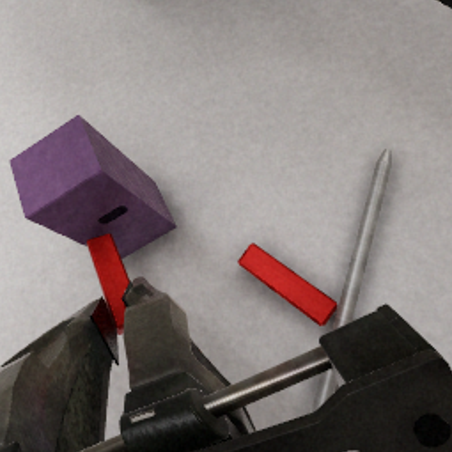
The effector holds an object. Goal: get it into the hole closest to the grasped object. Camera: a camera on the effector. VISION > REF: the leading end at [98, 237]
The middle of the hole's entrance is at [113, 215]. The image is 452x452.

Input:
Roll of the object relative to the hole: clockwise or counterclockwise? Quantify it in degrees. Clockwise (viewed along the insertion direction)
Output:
Hard to tell from this view: somewhere between 38° clockwise and 7° clockwise. A closer look or another angle would help.
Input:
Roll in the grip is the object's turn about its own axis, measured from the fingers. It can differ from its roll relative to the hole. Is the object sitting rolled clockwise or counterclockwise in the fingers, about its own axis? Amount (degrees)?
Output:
Can't tell exactly from this view: probably between 40° clockwise and 9° clockwise. A closer look or another angle would help.
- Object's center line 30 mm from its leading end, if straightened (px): [121, 299]
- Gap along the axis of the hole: 3 mm
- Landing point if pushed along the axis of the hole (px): [96, 231]
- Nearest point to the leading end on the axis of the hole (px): [115, 221]
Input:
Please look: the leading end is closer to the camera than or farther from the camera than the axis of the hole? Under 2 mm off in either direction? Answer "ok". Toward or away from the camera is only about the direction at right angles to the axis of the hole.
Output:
Farther
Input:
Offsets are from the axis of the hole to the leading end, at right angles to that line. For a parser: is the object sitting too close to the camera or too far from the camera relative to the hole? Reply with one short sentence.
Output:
It is too far from the camera.
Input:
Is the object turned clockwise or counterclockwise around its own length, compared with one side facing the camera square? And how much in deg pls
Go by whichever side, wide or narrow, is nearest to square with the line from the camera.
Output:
Hard to tell from this view: somewhere between 12° clockwise and 19° counterclockwise. I'd look again from closer, or from another side.
